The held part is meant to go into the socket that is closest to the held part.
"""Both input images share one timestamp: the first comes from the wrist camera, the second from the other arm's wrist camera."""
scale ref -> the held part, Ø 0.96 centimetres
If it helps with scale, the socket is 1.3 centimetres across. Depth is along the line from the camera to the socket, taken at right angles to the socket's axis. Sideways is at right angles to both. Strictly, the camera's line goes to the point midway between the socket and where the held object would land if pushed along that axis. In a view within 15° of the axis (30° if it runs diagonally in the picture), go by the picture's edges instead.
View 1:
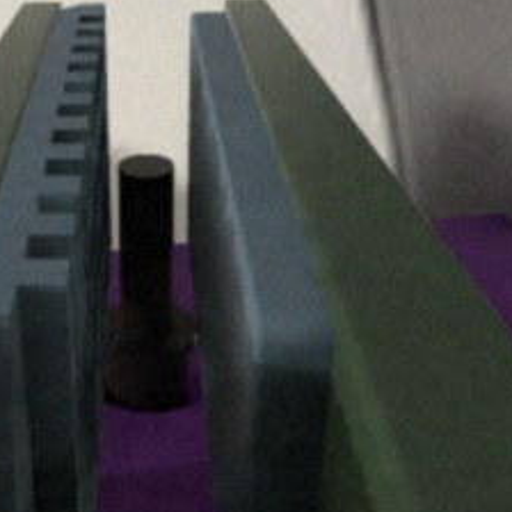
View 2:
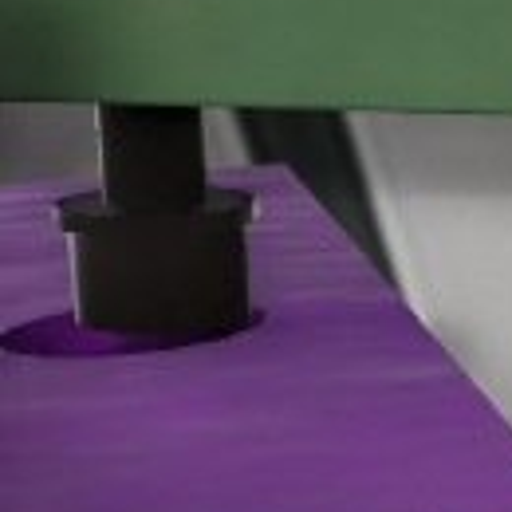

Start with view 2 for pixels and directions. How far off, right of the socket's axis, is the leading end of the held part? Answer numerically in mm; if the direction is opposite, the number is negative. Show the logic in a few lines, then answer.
Leading end at [165, 315], socket at [134, 326]
Gap along the axis ≈ 0.5 mm
Pushed straight in, it lands at [166, 325]
Its miss has a component of 32.1 px right
Scale that way ≈ 21.05 px/mm
Offset = 32.1 / 21.05 = 1.5 mm
Final answer: 1.5

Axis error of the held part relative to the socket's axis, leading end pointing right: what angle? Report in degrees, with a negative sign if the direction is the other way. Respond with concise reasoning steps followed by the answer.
Leading end at [165, 315]
10 mm back along its center line: [150, 121]
If it were straight, that would be at [140, 121]
The difference has a component of 10.0 px right
At about 21.54 px/mm, that's 10.0 / 21.54 = 0.5 mm
Its rear end leans asin(0.5 / 10) = 3° that way, so its leading end points left
Final answer: -3

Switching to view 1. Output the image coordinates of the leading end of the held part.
[147, 377]

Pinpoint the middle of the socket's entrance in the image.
[148, 372]

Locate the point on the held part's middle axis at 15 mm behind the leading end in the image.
[146, 244]

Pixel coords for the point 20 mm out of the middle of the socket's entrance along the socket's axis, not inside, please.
[149, 189]

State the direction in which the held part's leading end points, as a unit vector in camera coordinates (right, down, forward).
[0.03, 0.92, 0.39]

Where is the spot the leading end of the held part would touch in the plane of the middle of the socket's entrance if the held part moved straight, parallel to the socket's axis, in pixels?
[147, 382]
